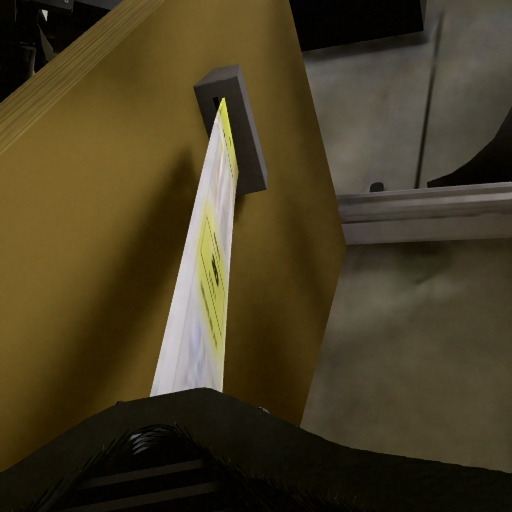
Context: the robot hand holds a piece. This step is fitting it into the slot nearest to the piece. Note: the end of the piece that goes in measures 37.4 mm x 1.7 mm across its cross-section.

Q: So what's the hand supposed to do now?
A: Tilt the piece's tail end 7° to the far side, pivoting on its leading end. Roll it 4° counterclockwise, as seen from its tail end. Shift the piece 3.0 mm left and 6.8 mm to the far side. Then guide it straight in.
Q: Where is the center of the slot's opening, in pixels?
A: [225, 132]
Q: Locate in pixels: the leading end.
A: [230, 136]
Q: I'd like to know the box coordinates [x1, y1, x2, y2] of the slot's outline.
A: [212, 96, 237, 166]
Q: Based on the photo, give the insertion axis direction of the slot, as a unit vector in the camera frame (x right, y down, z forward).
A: [0.02, -0.53, 0.85]
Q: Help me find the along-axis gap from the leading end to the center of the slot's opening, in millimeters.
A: 21.1 mm
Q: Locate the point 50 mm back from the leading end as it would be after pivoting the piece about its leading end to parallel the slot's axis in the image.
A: [223, 179]
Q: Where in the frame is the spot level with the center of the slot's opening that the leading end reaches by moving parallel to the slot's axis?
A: [233, 121]
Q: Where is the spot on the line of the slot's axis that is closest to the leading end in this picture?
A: [222, 147]
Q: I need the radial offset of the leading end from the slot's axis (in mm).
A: 7.4 mm
